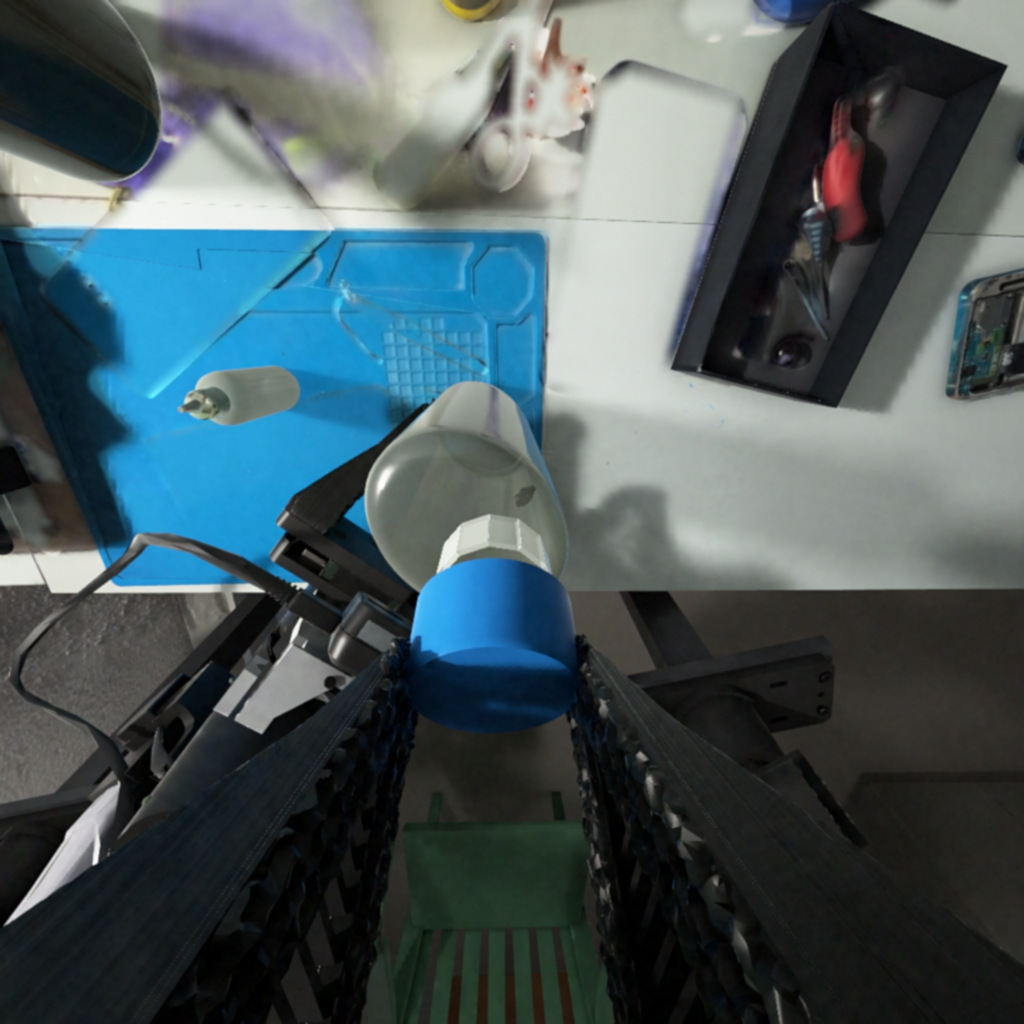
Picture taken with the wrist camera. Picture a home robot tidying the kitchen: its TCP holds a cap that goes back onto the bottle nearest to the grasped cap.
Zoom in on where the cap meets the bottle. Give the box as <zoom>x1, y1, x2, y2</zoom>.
<zoom>360, 490, 630, 760</zoom>
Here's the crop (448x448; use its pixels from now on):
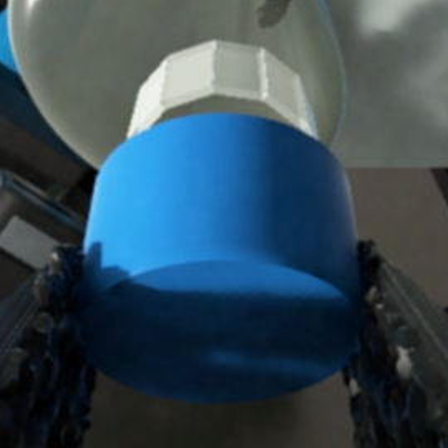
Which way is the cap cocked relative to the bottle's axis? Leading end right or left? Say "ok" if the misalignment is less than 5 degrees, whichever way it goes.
ok
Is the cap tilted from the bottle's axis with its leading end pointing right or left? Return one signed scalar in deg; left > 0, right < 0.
0
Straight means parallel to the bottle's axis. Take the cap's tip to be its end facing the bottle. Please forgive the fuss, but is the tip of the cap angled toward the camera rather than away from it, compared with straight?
Yes
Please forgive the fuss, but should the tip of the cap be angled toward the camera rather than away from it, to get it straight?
No
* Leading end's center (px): [223, 202]
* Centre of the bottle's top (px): [222, 177]
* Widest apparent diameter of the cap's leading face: 255 px
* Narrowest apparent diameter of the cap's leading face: 159 px
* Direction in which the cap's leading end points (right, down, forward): [-0.03, -0.64, 0.77]
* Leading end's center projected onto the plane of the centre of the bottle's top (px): [223, 177]
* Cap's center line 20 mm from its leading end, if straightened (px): [221, 298]
